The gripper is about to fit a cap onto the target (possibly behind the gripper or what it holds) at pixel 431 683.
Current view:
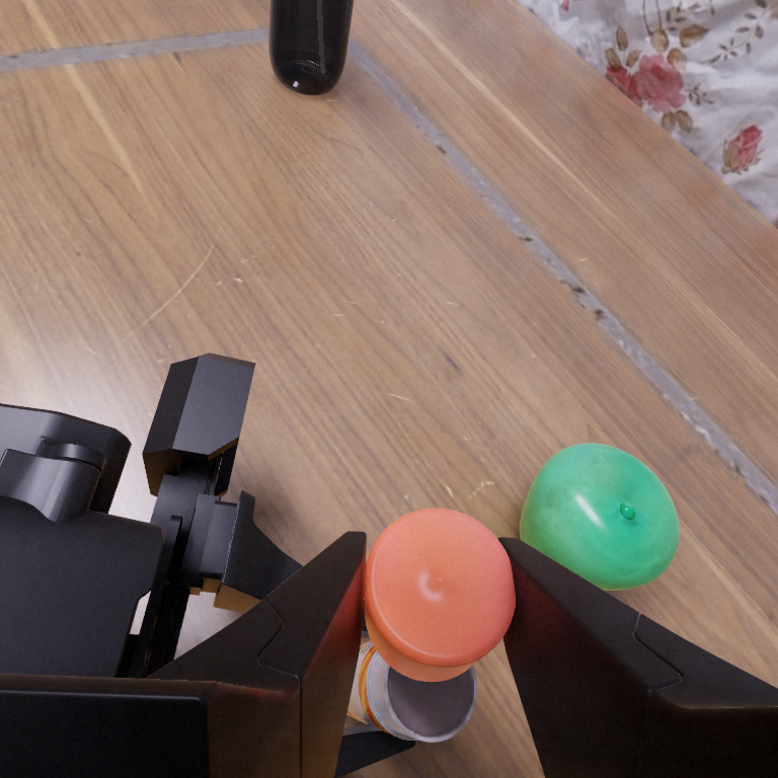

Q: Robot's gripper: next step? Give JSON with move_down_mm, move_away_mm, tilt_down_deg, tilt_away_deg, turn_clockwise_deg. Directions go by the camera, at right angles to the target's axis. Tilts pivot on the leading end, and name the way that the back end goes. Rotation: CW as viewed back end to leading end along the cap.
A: {"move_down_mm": 15.3, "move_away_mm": 6.9, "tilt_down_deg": 6, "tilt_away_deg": 11, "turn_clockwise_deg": 0}

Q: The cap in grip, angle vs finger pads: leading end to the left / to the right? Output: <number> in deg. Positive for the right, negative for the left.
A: 0.1

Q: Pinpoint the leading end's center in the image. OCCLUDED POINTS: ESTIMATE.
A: (428, 608)

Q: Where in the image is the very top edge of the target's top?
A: (423, 629)

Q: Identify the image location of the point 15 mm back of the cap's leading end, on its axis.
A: (435, 592)

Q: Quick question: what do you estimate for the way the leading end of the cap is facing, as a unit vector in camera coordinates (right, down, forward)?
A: [-0.02, 0.56, 0.83]

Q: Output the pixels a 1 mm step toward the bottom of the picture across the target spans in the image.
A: 4.6

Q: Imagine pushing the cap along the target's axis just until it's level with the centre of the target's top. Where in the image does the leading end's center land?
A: (397, 620)

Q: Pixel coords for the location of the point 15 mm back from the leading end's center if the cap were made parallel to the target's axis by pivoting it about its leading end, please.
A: (451, 600)
